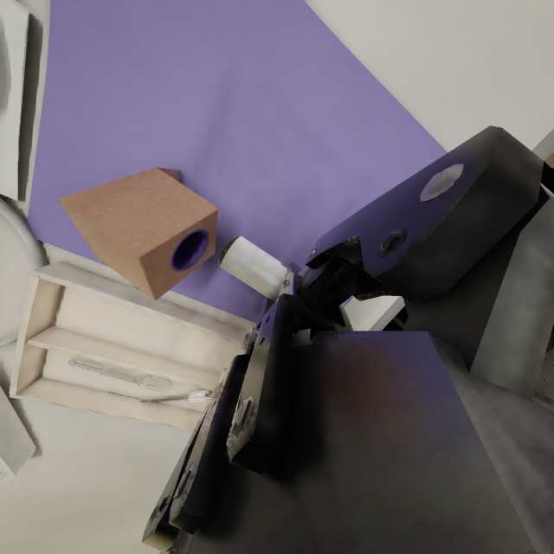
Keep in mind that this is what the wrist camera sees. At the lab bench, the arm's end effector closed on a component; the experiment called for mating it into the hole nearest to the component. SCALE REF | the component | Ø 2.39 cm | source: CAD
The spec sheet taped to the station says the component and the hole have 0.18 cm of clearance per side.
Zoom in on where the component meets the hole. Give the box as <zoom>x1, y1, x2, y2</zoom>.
<zoom>150, 130, 330, 310</zoom>
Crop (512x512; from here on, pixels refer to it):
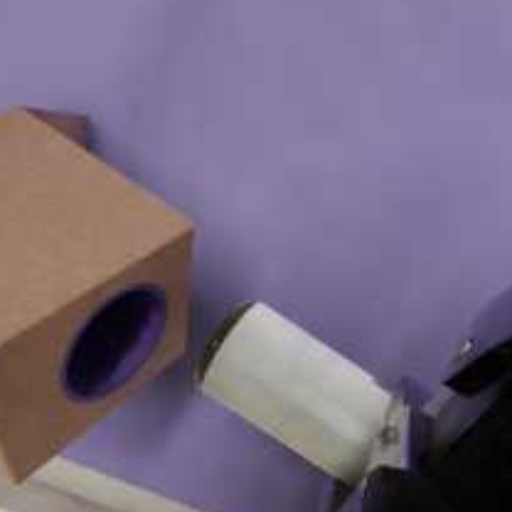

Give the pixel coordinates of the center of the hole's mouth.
x=118, y=344

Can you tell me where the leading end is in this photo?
x=222, y=340

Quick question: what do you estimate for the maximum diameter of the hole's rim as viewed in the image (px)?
129 px

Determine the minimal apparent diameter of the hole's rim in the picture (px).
65 px

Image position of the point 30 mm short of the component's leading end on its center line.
x=333, y=413

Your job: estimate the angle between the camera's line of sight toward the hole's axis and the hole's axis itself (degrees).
62.1°

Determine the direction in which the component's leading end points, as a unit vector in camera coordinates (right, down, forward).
[-0.83, -0.55, -0.06]

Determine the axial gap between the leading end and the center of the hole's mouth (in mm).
15.7 mm

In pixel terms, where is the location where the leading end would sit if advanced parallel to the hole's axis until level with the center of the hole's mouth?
x=167, y=302

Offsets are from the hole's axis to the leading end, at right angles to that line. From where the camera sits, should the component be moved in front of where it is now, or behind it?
in front

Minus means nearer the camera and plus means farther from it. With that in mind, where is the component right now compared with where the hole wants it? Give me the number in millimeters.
+6.6 mm

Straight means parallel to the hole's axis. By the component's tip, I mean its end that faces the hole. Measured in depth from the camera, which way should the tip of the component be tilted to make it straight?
Away from the camera

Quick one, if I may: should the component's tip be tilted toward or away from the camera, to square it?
Away
